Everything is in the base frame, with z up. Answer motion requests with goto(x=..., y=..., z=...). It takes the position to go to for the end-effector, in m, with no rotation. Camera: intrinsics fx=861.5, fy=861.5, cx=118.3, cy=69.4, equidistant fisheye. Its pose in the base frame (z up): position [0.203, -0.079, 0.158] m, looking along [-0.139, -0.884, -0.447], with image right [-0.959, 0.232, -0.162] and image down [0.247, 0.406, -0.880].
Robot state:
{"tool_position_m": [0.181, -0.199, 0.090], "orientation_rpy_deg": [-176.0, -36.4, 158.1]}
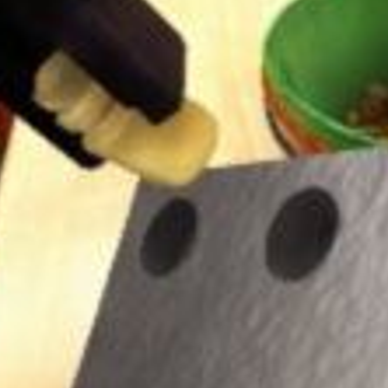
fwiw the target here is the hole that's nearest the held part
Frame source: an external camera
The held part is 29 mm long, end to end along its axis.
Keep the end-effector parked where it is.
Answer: goto(x=0.181, y=-0.199, z=0.090)

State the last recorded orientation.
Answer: [-176.0, -36.4, 158.1]
